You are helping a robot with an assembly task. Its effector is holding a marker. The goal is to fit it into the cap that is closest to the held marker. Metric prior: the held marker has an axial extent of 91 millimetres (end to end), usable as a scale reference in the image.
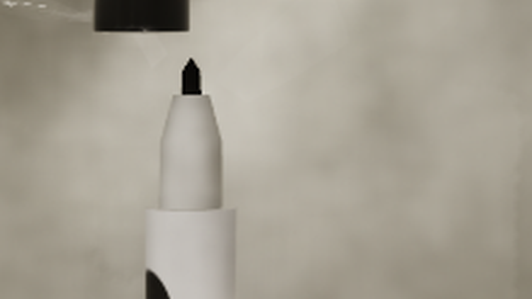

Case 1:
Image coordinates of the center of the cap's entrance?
(141, 32)
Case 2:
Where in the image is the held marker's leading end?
(191, 56)
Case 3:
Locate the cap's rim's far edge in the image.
(141, 32)
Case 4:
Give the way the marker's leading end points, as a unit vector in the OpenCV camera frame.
[-0.01, -0.98, -0.22]
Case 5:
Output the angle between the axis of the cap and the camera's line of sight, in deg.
89°
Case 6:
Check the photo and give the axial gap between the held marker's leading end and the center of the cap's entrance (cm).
0.25 cm
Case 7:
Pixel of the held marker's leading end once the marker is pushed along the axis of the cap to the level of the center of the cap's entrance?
(191, 32)
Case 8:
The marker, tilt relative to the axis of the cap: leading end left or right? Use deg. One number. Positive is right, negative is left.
-1
